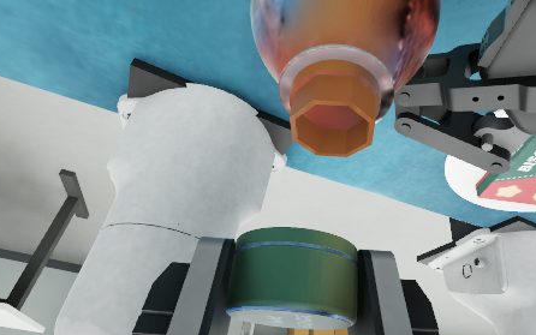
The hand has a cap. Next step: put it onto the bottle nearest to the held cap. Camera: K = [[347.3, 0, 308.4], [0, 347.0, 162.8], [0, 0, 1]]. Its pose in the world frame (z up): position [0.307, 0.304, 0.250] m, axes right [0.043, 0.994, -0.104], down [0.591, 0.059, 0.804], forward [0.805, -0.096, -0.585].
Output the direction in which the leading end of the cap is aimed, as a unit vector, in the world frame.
[-0.08, -0.02, -1.00]
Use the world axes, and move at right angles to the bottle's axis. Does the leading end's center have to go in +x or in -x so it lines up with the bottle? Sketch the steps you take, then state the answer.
Move right ≈ 5.3 mm, along [0.09, 1.00, 0.00]
Move away from the camera ≈ -9.7 mm, along [1.00, -0.09, 0.00]
x: 5.3 × 0.09 + -9.7 × 1.0 = -9.2 mm
Answer: -x
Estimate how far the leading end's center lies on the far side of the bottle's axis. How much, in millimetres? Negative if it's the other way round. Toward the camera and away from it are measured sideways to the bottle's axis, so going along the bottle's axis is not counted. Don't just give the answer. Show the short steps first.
Leading end at [296, 249], bottle at [331, 131]
Gap along the axis ≈ 29.3 mm
Pushed straight on, it lands at [309, 151]
Its miss has a component of 22.6 px away from the camera
Scale that way ≈ 2.32 px/mm
Offset = 22.6 / 2.32 = 9.7 mm
Answer: 9.7
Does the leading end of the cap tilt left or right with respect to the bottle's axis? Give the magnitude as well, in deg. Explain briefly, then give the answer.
Leading end at [296, 249]
10 mm back along its center line: [292, 293]
If it were straight, that would be at [291, 292]
The difference has a component of 1.4 px right
At about 4.54 px/mm, that's 1.4 / 4.54 = 0.3 mm
Its back end leans asin(0.3 / 10) = 2° that way, so its leading end points left
Answer: left, 2 degrees
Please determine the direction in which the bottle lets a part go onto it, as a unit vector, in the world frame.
[0.00, 0.00, -1.00]
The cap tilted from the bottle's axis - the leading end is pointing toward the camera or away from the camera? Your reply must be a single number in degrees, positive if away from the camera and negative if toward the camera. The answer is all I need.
-4
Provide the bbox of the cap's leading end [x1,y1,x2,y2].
[236, 226, 357, 266]
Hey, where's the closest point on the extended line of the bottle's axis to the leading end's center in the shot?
[322, 234]
